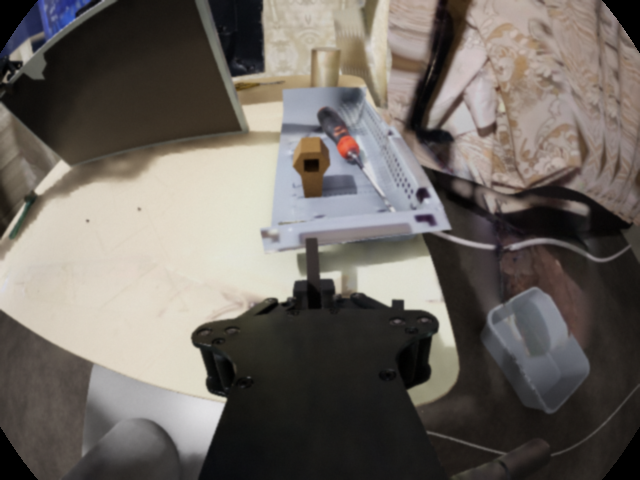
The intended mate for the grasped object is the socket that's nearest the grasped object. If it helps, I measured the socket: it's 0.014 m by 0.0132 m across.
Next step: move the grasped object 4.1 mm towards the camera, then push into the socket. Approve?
Not yet. Swing the grasped object's back end 9 degrees towards the camera, pivoting on its leading end. Then make that move, and slide it straight in.
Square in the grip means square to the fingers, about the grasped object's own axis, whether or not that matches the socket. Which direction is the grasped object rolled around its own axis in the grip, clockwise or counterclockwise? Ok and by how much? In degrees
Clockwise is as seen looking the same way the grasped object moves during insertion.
Can't tell exactly from this view: probably between 21 degrees clockwise and 8 degrees counterclockwise. I'd look again from closer, or from another side.
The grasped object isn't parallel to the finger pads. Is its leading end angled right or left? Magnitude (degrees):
right, 1 degree
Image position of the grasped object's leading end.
(311, 241)
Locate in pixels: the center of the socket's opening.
(311, 165)
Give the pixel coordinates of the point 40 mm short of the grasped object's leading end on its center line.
(313, 299)
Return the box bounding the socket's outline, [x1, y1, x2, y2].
[303, 158, 319, 172]
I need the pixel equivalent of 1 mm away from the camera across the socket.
0.9
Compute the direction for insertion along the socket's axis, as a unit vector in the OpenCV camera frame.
[-0.03, -0.78, 0.63]
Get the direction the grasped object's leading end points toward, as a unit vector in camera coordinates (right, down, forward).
[-0.05, -0.87, 0.50]
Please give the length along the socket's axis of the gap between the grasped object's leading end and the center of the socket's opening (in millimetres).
81.0 mm
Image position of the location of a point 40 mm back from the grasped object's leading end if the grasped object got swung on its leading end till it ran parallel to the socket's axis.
(312, 295)
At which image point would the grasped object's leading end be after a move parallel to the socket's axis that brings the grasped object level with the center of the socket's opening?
(311, 169)
